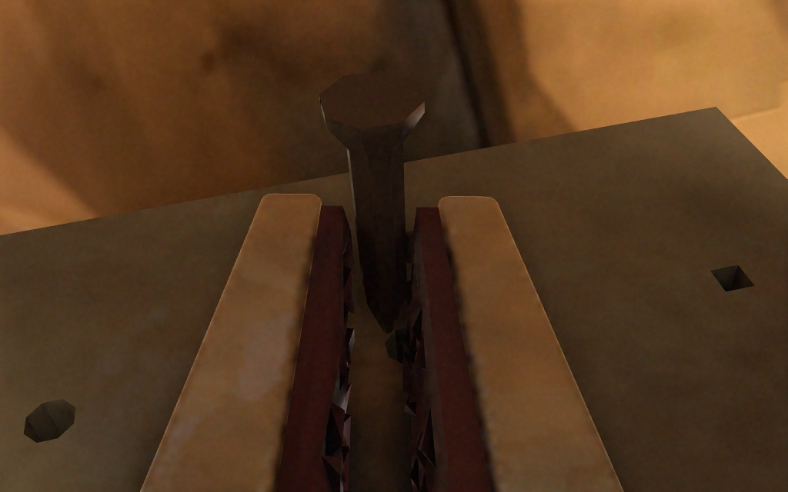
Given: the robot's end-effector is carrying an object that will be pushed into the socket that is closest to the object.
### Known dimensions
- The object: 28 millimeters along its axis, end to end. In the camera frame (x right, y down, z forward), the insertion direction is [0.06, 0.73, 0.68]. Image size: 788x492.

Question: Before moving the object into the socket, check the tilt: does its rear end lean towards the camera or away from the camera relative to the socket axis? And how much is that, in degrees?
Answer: 0°

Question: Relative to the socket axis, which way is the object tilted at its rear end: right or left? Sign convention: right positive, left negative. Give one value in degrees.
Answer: 1

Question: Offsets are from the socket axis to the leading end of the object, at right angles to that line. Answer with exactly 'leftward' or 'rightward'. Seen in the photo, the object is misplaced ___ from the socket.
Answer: leftward

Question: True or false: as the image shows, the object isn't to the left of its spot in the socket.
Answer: False

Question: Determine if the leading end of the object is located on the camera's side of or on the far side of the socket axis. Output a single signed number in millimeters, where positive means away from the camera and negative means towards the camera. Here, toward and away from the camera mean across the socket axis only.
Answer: -0.7

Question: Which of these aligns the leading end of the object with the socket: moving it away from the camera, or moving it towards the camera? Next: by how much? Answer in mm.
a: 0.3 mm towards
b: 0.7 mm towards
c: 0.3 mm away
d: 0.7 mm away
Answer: d

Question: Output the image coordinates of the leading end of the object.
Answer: [387, 329]

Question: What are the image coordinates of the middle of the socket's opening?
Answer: [409, 345]

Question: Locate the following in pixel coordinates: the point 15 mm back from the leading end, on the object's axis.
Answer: [379, 220]

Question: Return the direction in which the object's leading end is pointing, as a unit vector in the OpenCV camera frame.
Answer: [0.04, 0.73, 0.68]

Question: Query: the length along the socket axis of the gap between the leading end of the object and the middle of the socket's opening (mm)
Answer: 3.6

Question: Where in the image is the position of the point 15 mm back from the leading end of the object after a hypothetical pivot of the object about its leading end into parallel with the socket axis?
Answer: [376, 219]

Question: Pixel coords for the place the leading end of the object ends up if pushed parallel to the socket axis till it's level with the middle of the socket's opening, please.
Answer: [389, 352]
